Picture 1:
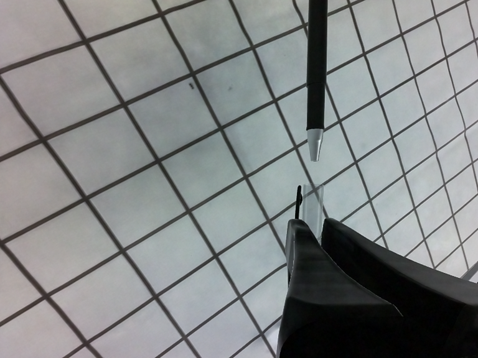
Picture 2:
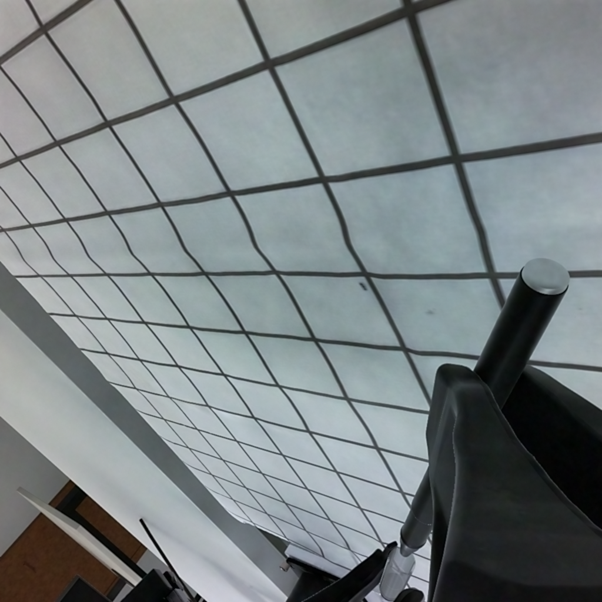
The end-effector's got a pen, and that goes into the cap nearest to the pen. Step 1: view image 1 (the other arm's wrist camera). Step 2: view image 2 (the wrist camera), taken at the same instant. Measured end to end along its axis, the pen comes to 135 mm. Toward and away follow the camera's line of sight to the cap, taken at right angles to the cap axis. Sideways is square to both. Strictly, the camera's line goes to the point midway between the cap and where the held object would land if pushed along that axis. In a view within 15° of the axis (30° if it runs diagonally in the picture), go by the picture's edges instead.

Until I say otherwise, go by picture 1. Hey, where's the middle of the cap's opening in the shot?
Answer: [313, 184]
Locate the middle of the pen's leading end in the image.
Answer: [314, 161]
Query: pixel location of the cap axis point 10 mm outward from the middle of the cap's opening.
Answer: [314, 164]
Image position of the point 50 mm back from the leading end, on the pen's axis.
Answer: [316, 58]
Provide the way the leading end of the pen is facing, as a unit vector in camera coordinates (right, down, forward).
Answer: [-0.02, 1.00, 0.02]
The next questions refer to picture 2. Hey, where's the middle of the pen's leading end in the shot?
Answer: [404, 552]
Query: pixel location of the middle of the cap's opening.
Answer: [401, 561]
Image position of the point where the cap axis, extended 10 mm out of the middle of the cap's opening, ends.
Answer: [405, 553]
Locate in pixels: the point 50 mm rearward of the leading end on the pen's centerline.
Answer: [436, 489]
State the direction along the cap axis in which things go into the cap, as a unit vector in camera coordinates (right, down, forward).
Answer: [0.03, 0.64, 0.77]
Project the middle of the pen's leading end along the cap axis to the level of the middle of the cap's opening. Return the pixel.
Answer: [401, 561]
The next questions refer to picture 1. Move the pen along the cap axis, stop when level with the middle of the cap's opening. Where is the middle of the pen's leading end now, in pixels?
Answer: [313, 184]
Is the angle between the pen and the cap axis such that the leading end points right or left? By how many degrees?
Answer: right, 1°
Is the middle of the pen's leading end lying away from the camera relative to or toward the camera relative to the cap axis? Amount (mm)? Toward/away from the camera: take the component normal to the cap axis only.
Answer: toward, 0.3 mm
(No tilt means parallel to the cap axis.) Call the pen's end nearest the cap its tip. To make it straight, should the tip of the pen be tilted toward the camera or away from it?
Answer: The tip should be tilted 4° away from the camera.
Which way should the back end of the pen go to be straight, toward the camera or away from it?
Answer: Toward the camera, by 4°.
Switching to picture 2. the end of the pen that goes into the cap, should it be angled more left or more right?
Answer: right
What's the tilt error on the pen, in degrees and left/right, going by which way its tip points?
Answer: 2° left
